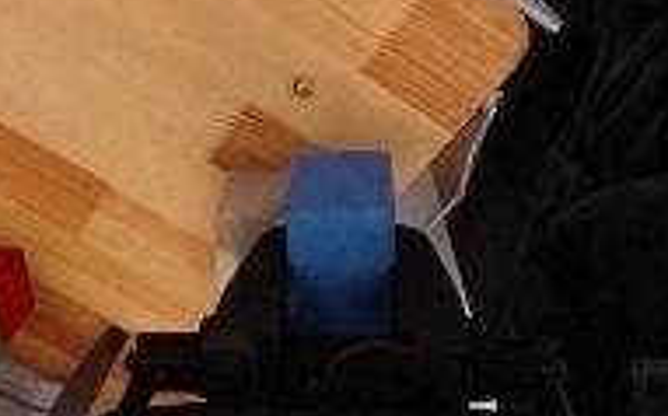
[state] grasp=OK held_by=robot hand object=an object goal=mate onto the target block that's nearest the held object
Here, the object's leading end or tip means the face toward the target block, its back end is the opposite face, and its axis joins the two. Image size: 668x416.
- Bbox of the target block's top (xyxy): [213, 212, 306, 363]
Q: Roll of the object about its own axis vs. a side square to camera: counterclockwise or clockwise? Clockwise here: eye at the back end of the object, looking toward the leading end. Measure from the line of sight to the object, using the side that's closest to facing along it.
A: Counterclockwise
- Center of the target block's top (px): [258, 292]
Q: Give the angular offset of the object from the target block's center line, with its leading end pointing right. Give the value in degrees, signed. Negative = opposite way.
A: 1
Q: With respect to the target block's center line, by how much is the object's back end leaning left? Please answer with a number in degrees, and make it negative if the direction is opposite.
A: 1
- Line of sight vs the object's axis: 37°
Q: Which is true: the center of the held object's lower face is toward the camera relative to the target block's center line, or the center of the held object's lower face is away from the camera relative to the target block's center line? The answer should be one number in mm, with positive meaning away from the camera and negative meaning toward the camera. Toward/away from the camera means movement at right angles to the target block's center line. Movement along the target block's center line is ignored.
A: -29.0
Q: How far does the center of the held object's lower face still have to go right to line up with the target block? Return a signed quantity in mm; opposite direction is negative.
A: -26.0
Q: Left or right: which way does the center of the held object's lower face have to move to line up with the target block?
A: Left
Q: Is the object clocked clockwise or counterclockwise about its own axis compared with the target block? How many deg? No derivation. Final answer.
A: Counterclockwise, 6°
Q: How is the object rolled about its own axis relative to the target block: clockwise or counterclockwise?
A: Counterclockwise
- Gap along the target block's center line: 0.8 mm
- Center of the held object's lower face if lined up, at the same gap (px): [257, 294]
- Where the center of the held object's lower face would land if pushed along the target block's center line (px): [346, 233]
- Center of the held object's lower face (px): [346, 234]
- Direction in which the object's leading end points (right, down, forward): [0.07, -0.38, 0.92]
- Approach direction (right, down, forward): [0.06, -0.39, 0.92]
